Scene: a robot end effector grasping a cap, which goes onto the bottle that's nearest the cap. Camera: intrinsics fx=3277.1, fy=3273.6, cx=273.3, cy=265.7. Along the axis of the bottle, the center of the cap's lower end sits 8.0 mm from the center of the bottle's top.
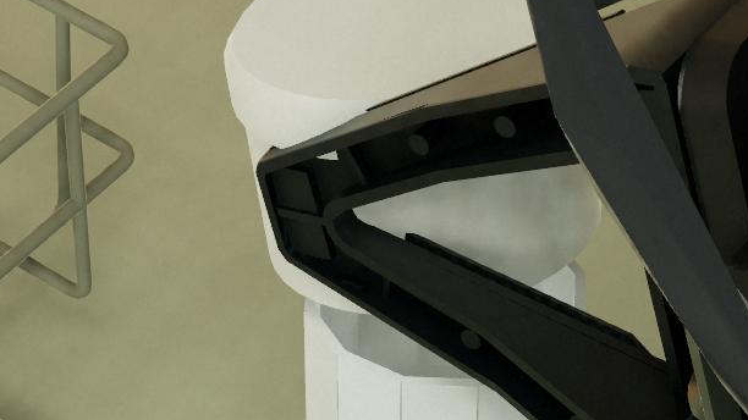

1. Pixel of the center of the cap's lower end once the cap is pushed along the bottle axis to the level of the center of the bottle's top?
(434, 279)

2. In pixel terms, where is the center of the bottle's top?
(445, 291)

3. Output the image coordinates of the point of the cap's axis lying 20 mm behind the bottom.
(413, 94)

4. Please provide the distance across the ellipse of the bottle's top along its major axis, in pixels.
282

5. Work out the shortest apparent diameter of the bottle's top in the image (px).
182

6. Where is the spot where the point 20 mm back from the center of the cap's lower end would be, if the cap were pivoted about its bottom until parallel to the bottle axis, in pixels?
(437, 106)

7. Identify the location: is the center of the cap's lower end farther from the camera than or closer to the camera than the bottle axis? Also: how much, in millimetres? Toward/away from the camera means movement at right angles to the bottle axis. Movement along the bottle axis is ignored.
2.4 mm farther

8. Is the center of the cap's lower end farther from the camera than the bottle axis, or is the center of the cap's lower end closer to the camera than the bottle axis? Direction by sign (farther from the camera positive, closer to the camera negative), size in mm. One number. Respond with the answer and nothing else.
2.4

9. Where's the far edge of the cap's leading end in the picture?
(440, 149)

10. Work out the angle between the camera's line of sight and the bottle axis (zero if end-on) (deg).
49

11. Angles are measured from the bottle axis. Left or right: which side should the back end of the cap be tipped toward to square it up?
Right

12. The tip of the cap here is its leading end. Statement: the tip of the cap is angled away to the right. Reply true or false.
true

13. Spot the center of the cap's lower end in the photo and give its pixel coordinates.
(435, 231)

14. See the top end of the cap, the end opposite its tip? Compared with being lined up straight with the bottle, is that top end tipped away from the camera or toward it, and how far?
Away from the camera, 9 degrees.

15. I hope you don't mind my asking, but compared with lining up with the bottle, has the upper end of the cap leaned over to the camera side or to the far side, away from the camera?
Far side

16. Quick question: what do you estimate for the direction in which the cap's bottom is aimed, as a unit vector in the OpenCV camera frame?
[0.16, 0.85, 0.51]

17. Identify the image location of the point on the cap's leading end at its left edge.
(270, 250)
